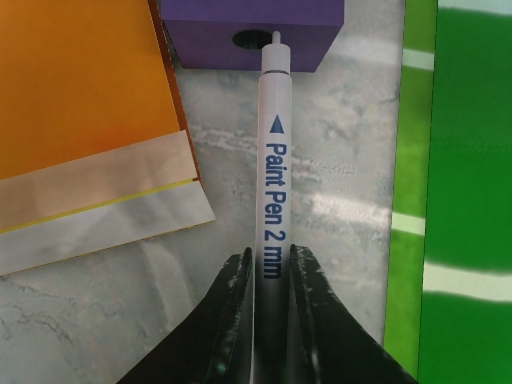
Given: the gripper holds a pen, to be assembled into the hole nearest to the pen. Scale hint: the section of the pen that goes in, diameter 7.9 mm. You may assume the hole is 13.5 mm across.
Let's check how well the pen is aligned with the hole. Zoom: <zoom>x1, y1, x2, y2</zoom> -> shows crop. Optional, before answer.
<zoom>180, 0, 360, 180</zoom>
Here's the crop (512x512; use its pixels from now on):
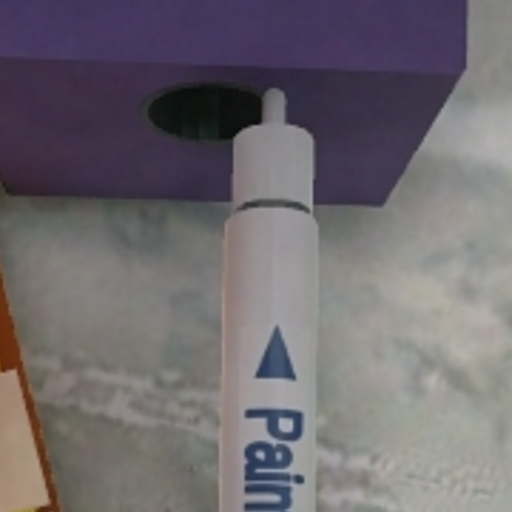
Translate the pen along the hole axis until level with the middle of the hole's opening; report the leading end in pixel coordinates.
[274, 80]
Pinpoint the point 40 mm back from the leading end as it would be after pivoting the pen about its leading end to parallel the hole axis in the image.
[268, 489]
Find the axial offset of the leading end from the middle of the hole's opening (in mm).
0.9 mm
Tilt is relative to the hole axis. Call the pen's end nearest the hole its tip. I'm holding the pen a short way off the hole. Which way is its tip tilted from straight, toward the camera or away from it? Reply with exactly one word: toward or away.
away
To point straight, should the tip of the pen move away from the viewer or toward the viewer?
toward
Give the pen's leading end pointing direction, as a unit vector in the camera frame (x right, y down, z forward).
[0.02, -0.99, 0.10]
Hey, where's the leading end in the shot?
[274, 89]
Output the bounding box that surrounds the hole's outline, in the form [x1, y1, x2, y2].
[148, 86, 274, 140]
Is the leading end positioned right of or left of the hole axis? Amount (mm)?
Right, 6.5 mm
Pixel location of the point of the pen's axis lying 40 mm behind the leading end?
[268, 485]
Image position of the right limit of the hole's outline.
[274, 115]
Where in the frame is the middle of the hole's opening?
[211, 115]
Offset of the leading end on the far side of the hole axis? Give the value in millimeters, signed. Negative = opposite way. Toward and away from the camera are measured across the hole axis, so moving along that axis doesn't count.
-8.1
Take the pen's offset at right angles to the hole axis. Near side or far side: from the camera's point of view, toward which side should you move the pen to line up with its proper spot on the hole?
Far side
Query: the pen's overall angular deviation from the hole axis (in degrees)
5°
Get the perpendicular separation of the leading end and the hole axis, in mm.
10.4 mm
